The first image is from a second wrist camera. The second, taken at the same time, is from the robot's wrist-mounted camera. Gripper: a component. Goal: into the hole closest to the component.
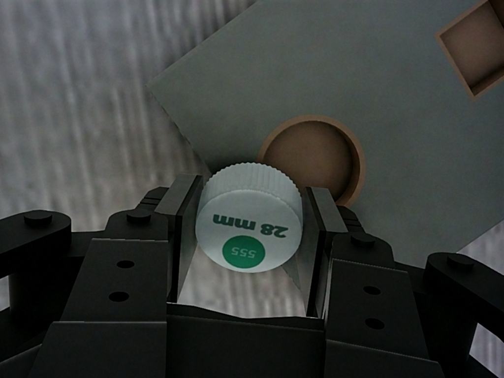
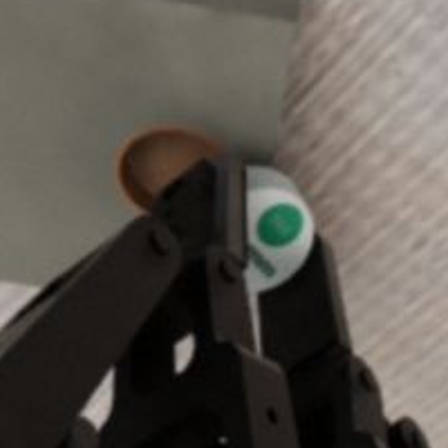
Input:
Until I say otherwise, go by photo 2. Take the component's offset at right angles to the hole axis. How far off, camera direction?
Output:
1.9 mm too far from the camera.
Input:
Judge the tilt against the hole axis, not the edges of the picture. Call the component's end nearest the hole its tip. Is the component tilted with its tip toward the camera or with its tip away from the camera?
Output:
It's tilted 15° with its tip away from the camera.
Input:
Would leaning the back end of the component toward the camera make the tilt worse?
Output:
Yes
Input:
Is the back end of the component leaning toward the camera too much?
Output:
Yes
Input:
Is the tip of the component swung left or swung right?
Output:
It's swung left.
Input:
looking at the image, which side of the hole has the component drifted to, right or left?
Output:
right
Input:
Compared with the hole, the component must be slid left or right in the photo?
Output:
Left
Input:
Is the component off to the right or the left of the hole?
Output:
It's off to the right.
